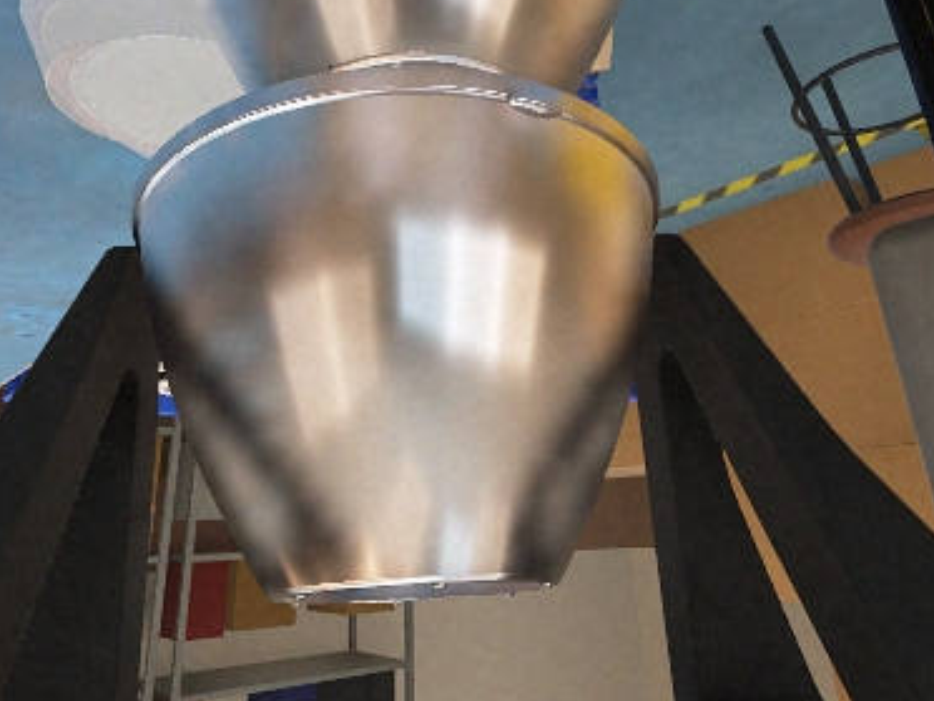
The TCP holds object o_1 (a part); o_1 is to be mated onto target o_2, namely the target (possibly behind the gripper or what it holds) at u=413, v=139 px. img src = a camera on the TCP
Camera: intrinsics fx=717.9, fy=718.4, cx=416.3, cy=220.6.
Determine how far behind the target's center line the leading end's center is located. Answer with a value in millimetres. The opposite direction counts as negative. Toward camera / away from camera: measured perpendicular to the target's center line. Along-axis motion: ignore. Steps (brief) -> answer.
Leading end at (399, 238), target at (413, 139)
Gap along the axis ≈ 4.6 mm
Pushed straight on, it lands at (399, 208)
Its miss has a component of 68.4 px away from the viewer
Scale that way ≈ 3.41 px/mm
Offset = 68.4 / 3.41 = 20.1 mm
Answer: 20.1
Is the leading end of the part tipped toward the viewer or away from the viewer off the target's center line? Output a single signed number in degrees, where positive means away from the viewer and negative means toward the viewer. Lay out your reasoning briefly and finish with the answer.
If it were straight, the part would be seen about 68° from end-on
It's seen about 61° from end-on
Its rear end leans 68 - 61 = 7° toward the viewer, so its leading end points away from the viewer
Answer: 7
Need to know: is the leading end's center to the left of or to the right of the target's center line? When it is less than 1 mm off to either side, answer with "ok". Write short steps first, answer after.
Leading end at (399, 238), target at (413, 139)
Gap along the axis ≈ 4.6 mm
Pushed straight on, it lands at (399, 208)
Its miss has a component of 15.1 px to the left
Scale that way ≈ 7.6 px/mm
Offset = 15.1 / 7.6 = 2.0 mm
Answer: Left
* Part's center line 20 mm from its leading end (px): (405, 375)
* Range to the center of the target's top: 8.6 cm
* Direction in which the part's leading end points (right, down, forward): [-0.05, -0.86, 0.50]
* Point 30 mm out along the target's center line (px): (417, 395)
